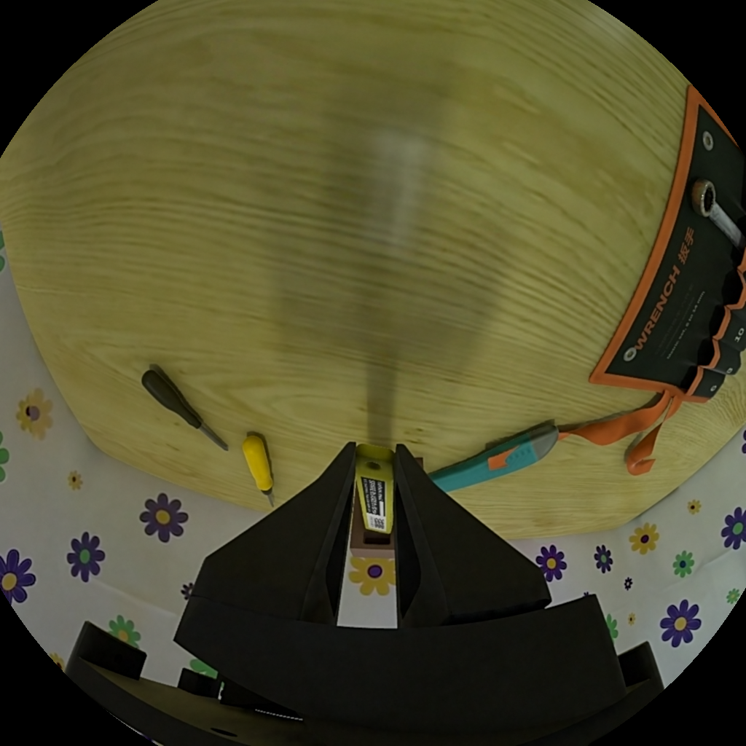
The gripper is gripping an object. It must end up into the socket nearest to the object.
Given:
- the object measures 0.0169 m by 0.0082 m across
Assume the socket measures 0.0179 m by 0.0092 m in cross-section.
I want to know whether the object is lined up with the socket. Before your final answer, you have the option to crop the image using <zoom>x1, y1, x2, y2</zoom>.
<zoom>330, 460, 430, 560</zoom>
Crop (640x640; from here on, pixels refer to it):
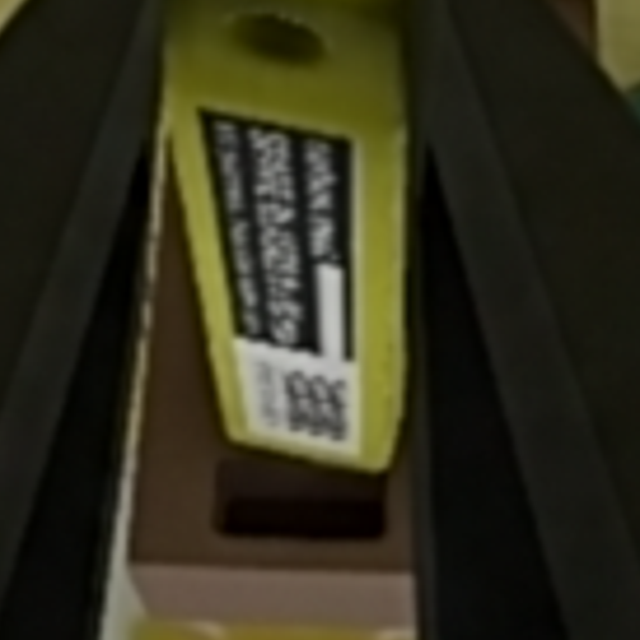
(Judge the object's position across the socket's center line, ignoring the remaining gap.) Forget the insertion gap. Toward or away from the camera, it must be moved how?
Toward the camera
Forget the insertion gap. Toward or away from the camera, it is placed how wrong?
Too far away from the camera
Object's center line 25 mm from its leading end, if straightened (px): (307, 337)
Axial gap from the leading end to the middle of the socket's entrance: 3 mm
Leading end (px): (314, 423)
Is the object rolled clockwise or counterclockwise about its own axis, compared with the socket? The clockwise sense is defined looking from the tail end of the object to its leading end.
Clockwise
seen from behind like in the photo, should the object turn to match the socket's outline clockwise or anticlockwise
anticlockwise
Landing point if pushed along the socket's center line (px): (315, 432)
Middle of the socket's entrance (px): (299, 499)
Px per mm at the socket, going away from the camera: 8.7
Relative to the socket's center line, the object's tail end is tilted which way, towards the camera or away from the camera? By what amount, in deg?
3.9 degrees towards
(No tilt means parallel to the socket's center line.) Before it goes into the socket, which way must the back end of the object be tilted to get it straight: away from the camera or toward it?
The back end must be tilted 3.9° away from the camera.
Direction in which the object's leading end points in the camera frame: [0.03, 0.71, 0.71]
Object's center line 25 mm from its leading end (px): (310, 354)
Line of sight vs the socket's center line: 17.1 degrees
